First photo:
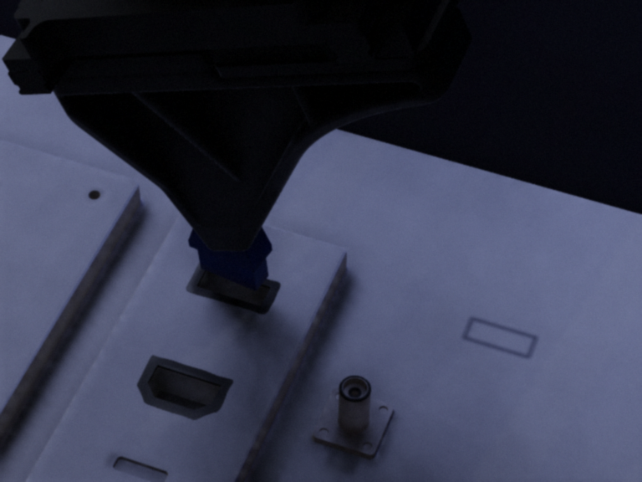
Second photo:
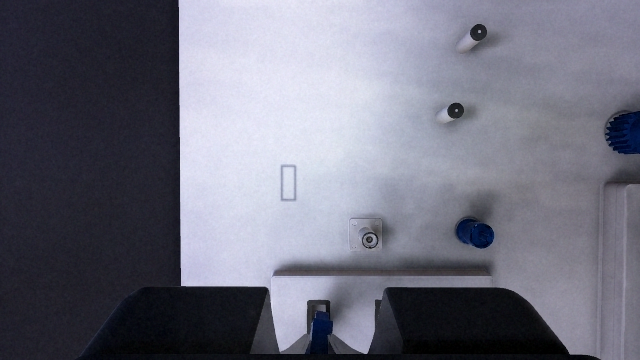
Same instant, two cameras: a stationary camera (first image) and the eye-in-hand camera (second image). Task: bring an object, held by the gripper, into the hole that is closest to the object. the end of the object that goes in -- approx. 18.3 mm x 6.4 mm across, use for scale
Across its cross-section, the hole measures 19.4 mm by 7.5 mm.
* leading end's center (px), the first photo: [234, 271]
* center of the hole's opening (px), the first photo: [233, 286]
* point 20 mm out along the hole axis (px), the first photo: [231, 239]
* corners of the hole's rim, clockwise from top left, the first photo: [206, 267], [271, 286], [260, 306], [196, 286]
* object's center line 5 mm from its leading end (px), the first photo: [232, 259]
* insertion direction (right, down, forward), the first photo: [-0.01, 0.65, 0.76]
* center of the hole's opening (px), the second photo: [318, 323]
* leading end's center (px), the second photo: [319, 328]
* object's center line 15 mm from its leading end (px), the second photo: [318, 347]
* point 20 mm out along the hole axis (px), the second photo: [318, 343]
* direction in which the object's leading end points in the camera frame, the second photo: [0.00, -0.12, 0.99]
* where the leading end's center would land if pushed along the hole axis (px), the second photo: [319, 321]
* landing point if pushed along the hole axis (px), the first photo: [235, 288]
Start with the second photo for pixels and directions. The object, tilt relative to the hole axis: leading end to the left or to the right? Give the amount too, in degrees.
right, 1 degree
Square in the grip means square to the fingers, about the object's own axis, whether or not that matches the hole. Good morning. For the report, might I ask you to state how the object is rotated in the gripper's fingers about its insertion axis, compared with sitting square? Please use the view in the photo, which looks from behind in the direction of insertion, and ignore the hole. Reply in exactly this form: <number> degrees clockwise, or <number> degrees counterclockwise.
10 degrees clockwise
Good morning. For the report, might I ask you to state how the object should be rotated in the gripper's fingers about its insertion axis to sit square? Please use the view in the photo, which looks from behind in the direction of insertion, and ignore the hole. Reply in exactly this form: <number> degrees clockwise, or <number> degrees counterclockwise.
10 degrees counterclockwise
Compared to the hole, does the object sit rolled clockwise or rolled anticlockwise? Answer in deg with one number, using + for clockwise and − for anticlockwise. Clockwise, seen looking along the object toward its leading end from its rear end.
10
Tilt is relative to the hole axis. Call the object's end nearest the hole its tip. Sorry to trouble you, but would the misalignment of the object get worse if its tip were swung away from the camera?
No
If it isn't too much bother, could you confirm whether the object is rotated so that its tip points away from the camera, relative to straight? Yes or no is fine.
No
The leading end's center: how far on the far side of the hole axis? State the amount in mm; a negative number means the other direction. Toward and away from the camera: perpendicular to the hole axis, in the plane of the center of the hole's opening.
-0.6
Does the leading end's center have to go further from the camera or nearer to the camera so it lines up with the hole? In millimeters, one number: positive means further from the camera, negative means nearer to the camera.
0.6
